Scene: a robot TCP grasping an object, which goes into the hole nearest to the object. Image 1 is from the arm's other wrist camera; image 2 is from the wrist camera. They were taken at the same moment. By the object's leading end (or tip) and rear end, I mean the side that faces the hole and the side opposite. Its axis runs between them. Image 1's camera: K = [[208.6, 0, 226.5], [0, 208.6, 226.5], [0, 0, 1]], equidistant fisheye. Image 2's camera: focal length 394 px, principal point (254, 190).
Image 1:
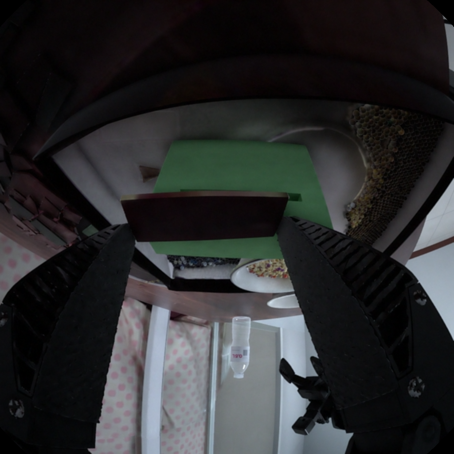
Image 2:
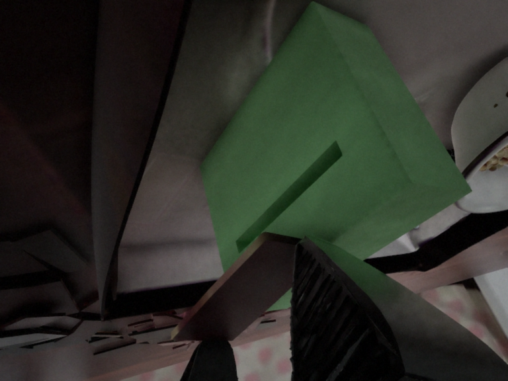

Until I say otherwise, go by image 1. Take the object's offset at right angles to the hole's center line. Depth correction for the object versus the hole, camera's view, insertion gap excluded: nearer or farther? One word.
farther
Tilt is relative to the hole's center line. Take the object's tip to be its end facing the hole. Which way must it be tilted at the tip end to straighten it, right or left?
right
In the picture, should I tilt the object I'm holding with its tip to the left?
No
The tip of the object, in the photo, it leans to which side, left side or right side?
left
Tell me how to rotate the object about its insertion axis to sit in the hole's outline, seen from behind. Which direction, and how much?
Clockwise, 7 degrees
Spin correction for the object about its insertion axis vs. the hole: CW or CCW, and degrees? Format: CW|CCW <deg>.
CW 7
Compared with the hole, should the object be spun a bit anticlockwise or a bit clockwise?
clockwise
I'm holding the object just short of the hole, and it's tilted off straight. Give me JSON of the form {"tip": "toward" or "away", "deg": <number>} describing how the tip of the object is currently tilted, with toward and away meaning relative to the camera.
{"tip": "toward", "deg": 7}
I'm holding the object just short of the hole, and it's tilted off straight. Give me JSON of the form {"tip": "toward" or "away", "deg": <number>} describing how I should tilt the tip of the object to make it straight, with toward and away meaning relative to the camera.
{"tip": "away", "deg": 7}
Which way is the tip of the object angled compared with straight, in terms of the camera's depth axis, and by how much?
Toward the camera, 7°
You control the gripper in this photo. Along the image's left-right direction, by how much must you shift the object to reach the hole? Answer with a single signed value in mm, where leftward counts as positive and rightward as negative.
-17 mm
